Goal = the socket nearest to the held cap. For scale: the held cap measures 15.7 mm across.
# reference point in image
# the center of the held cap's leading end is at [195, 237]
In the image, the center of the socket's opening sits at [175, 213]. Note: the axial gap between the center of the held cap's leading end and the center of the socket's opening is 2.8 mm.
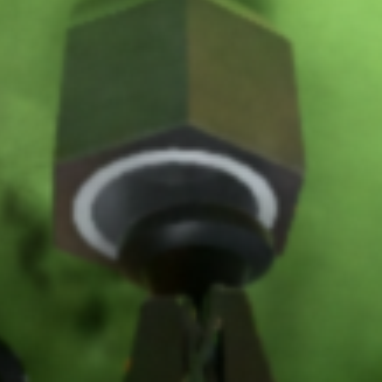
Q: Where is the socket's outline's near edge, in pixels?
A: [174, 161]

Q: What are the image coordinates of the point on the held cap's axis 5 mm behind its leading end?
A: [196, 282]

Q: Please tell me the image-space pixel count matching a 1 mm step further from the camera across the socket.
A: 5.7

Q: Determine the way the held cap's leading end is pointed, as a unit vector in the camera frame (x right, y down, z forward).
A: [-0.05, -0.76, 0.65]

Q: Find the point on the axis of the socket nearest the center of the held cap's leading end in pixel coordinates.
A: [175, 237]

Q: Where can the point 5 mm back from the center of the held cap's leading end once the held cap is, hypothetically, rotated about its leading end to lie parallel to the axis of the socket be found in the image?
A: [195, 280]

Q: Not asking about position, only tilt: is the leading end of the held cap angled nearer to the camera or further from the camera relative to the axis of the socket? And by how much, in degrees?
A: nearer, 5 deg

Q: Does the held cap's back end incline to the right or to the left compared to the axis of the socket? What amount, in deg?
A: right, 1 deg
